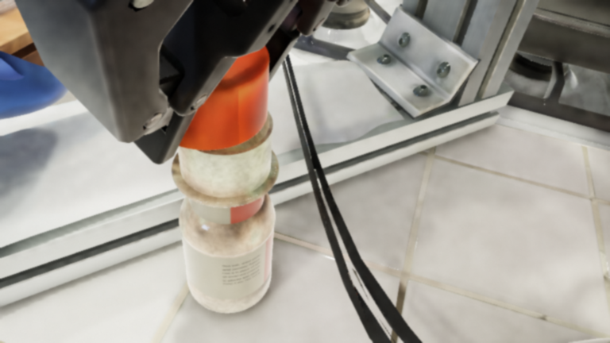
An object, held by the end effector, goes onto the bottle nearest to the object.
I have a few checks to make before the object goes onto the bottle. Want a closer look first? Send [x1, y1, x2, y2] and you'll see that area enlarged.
[110, 10, 340, 240]
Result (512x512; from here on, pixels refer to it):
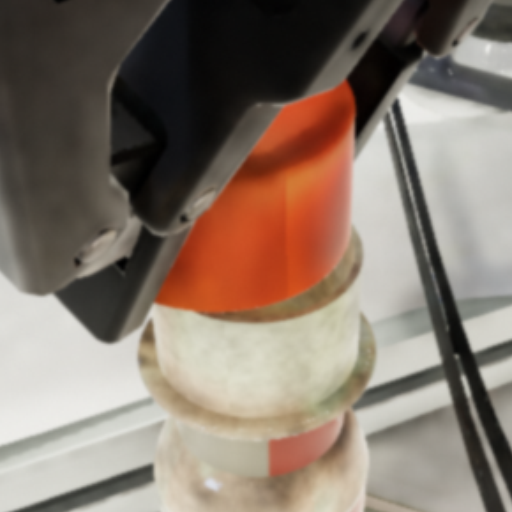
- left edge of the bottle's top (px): (143, 252)
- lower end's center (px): (221, 226)
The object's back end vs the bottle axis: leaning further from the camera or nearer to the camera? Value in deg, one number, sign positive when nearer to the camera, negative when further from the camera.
-0.2
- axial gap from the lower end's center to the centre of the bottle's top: 9.1 mm
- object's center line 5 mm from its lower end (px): (219, 201)
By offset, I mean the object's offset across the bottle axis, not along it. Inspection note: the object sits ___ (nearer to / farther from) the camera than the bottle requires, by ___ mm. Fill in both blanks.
Nearer to, 4.9 mm
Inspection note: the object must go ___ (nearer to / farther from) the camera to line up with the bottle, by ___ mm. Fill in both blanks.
Farther from, 4.9 mm
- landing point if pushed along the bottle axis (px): (224, 268)
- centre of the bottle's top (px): (255, 249)
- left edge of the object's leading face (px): (87, 230)
